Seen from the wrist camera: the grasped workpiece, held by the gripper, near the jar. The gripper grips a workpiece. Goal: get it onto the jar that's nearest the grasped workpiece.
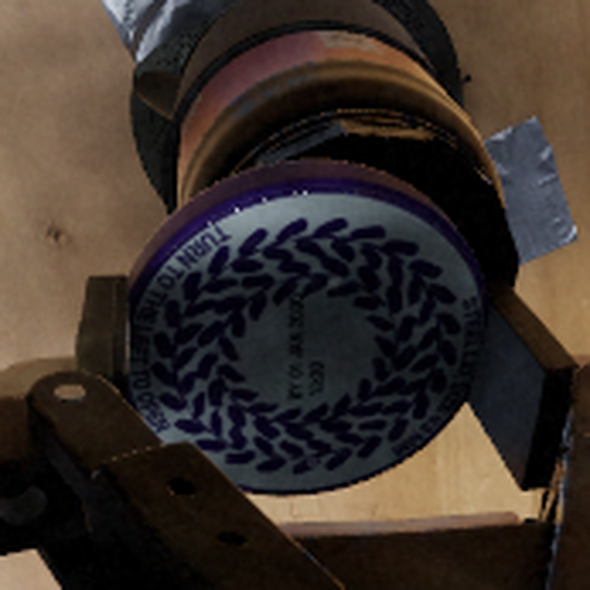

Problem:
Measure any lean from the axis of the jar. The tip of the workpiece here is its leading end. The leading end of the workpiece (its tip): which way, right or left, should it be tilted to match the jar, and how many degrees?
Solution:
Right, 2.0°
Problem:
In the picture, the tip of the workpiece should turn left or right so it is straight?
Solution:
right
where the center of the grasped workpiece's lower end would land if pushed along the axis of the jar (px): [297, 314]
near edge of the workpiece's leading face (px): [251, 166]
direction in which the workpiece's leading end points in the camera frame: [-0.01, -0.45, 0.89]
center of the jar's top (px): [364, 289]
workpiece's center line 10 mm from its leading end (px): [309, 358]
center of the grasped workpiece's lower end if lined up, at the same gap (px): [368, 300]
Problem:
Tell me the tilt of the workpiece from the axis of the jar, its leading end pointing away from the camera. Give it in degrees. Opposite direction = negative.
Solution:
-6.0
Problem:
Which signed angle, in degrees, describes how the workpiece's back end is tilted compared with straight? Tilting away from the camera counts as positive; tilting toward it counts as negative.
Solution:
+6.0°
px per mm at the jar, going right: 5.4
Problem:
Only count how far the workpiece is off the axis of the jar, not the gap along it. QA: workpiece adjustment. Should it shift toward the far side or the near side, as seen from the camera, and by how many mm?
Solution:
Near side, 1.3 mm
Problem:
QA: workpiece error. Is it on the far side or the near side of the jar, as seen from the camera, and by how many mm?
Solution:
Far side, 1.3 mm
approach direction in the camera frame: [0.06, -0.37, 0.93]
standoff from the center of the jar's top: 4.8 mm
